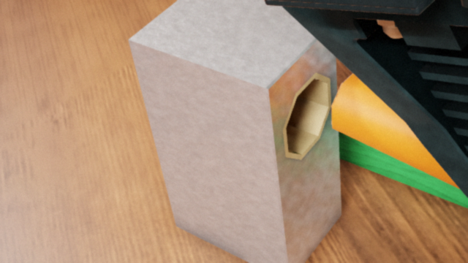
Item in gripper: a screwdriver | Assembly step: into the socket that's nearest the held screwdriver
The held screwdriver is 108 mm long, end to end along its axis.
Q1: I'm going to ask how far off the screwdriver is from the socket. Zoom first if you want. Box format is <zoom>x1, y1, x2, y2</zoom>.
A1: <zoom>258, 0, 468, 210</zoom>
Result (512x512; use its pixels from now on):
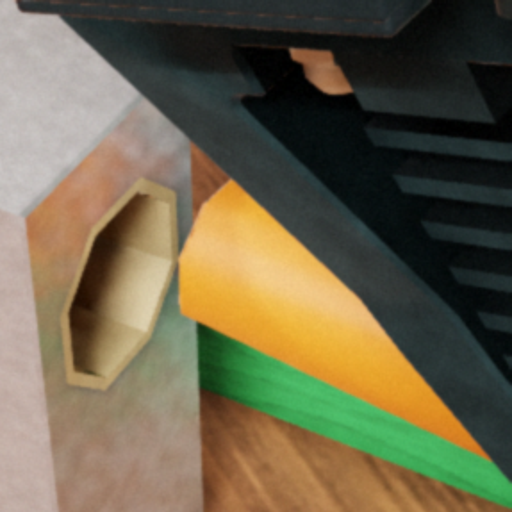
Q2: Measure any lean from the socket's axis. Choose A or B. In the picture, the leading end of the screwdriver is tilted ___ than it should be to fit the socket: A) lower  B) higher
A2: B
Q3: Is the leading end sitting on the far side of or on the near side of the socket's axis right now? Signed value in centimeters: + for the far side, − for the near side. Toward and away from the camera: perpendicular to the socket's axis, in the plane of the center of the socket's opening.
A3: 0.47
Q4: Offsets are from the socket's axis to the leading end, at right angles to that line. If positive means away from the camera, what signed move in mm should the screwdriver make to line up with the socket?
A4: -4.7 mm
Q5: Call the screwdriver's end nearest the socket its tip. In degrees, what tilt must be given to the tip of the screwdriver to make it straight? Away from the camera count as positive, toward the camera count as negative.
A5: -3°
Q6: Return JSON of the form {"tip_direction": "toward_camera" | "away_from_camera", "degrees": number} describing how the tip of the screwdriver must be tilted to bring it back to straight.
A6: {"tip_direction": "toward_camera", "degrees": 3}
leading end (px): [220, 242]
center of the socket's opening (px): [122, 286]
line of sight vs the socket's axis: 65°
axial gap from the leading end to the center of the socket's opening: 0.76 cm
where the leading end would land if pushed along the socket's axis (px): [163, 223]
